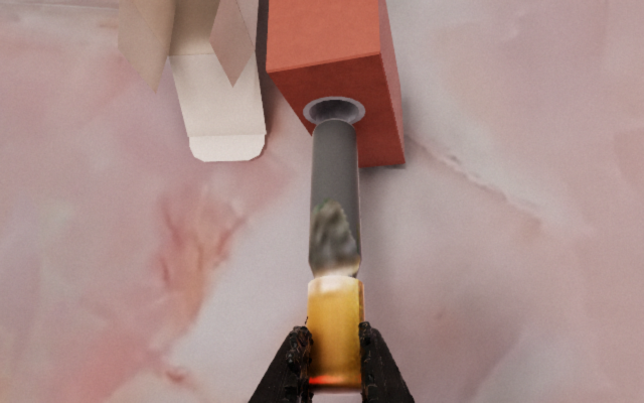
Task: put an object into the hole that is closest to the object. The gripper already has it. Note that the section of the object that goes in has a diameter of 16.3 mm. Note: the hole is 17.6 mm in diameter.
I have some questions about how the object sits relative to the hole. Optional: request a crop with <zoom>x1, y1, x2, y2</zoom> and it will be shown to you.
<zoom>210, 10, 490, 290</zoom>
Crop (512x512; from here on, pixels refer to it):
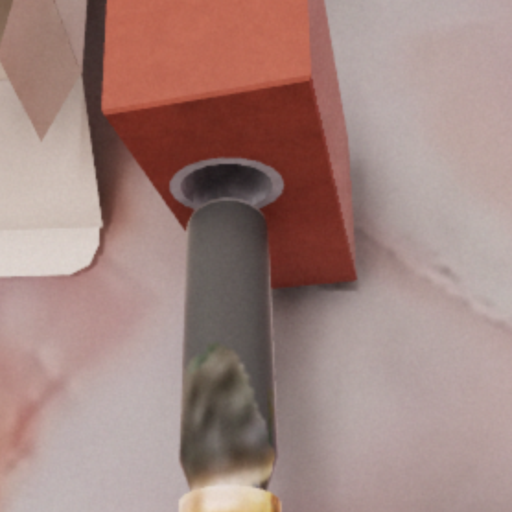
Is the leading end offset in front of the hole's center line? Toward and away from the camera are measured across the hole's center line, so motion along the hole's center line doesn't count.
no
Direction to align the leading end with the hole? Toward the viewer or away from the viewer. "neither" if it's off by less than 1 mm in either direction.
toward
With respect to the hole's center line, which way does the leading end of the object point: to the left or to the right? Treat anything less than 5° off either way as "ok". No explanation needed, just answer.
ok
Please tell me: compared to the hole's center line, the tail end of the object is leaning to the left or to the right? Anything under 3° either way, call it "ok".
ok
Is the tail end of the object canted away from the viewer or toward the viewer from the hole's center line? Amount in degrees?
toward, 15.9°
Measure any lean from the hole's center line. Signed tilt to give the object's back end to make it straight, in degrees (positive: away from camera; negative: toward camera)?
+15.9°
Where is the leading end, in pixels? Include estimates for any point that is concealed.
x=227, y=224
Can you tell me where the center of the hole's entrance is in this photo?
x=226, y=187
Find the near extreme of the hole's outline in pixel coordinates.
x=226, y=163
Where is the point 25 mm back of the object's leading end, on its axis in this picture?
x=227, y=327
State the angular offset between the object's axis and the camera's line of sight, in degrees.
48.1°
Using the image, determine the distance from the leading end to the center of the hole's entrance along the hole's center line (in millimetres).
3.7 mm
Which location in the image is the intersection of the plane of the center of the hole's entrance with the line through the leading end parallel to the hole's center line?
x=227, y=208
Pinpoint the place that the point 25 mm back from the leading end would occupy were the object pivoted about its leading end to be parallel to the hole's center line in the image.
x=228, y=343
